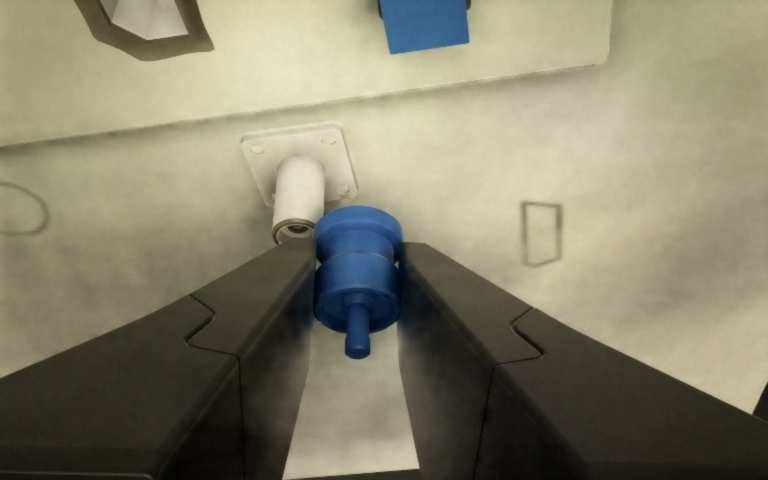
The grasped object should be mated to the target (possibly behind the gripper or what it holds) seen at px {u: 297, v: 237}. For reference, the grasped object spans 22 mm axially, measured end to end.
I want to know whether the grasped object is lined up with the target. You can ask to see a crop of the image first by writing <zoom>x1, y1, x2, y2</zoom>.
<zoom>230, 140, 490, 400</zoom>
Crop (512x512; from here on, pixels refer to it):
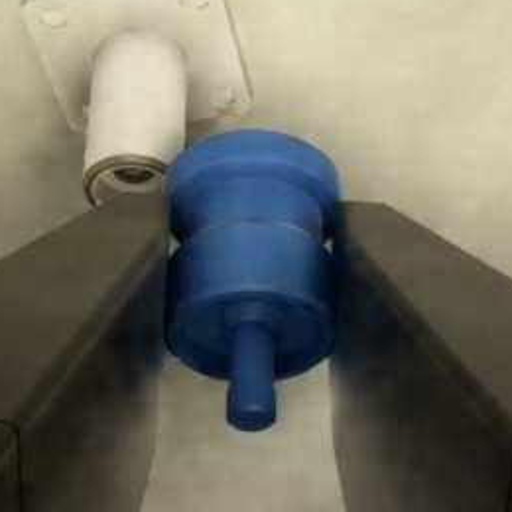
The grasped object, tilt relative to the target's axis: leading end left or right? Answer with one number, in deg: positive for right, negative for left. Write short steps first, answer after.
Leading end at x=252, y=184
20 mm back along its center line: x=251, y=394
If it were straight, that would be at x=252, y=395
The difference has a component of 0.9 px left
At about 13.62 px/mm, that's 0.9 / 13.62 = 0.1 mm
Its tail end leans asin(0.1 / 20) = 0° that way
Answer: 0
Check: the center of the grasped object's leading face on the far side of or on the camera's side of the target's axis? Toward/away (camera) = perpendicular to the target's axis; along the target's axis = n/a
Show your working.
Leading end at x=252, y=184, target at x=132, y=192
Gap along the axis ≈ 1.4 mm
Pushed straight on, it lands at x=252, y=170
Its miss has a component of 25.2 px towards the camera
Scale that way ≈ 7.64 px/mm
Offset = 25.2 / 7.64 = 3.3 mm
Answer: Camera's side
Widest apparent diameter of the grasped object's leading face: 178 px
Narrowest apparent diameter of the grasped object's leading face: 113 px
